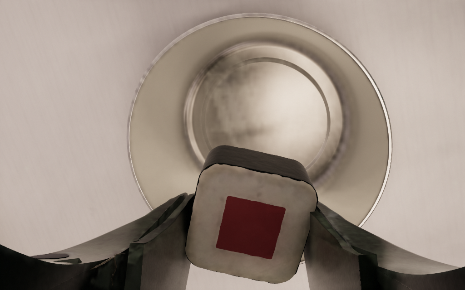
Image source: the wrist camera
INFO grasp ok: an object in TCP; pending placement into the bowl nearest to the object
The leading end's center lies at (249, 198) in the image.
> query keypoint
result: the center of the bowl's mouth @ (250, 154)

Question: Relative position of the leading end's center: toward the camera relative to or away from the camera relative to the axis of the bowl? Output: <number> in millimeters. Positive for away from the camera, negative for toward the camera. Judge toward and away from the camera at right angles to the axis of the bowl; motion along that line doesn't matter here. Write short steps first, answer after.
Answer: Leading end at (249, 198), bowl at (250, 154)
Gap along the axis ≈ 8.4 mm
Pushed straight in, it lands at (251, 190)
Its miss has a component of 32.9 px away from the camera
Scale that way ≈ 2.13 px/mm
Offset = 32.9 / 2.13 = 15.4 mm
Final answer: 15.4
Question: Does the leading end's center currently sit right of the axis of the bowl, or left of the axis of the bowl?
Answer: Right
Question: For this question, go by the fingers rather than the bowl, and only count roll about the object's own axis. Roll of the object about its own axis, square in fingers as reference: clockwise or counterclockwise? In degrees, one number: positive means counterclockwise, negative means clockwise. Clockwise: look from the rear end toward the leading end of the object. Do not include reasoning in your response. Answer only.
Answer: -13
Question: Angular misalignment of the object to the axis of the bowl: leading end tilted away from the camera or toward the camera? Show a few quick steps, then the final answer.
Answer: Leading end at (249, 198)
20 mm back along its center line: (249, 220)
If it were straight, that would be at (241, 220)
The difference has a component of 3.0 px toward the camera
At about 2.42 px/mm, that's 3.0 / 2.42 = 1.2 mm
Its rear end leans asin(1.2 / 20) = 3° that way, so its leading end points away from the camera
Final answer: Away
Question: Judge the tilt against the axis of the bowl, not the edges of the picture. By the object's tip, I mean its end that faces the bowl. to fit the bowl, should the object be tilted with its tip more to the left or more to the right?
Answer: right
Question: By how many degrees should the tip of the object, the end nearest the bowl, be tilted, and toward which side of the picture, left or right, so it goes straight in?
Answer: 7° to the right
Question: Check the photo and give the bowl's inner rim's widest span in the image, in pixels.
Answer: 260 px
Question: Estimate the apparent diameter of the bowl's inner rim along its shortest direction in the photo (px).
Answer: 245 px
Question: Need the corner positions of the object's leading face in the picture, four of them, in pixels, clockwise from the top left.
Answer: (209, 139), (311, 162), (285, 251), (191, 231)
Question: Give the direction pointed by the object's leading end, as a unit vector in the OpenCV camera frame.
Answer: [0.05, -0.26, 0.96]
